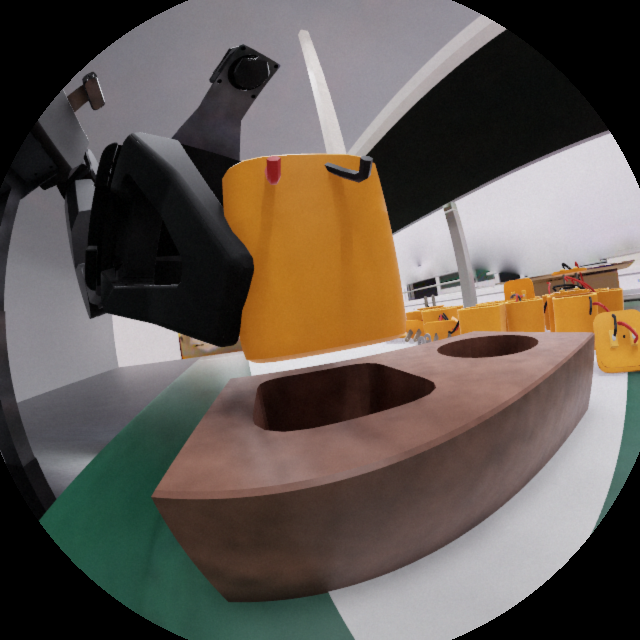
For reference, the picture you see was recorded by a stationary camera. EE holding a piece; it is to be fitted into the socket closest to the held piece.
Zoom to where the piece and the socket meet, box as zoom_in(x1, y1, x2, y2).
zoom_in(120, 130, 510, 520)
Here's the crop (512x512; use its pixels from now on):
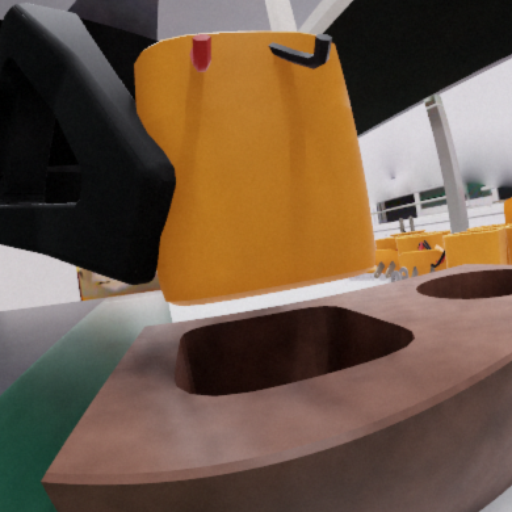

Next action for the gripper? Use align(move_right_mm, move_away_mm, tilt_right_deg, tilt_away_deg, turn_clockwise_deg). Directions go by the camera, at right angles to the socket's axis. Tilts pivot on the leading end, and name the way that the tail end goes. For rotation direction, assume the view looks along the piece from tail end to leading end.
align(1.7, 2.4, 1, -2, -2)

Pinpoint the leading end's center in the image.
(262, 285)

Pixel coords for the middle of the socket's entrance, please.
(280, 336)

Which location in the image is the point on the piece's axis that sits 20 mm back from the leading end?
(243, 164)

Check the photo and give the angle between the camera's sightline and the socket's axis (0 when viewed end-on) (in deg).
73

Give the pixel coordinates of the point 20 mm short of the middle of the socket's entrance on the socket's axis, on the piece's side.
(264, 220)

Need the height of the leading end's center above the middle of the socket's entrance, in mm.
9.6

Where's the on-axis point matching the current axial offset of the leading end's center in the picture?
(272, 282)

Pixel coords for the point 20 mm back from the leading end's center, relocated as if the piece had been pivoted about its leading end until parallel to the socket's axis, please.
(246, 162)

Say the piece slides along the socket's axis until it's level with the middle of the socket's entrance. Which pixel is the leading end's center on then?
(270, 342)
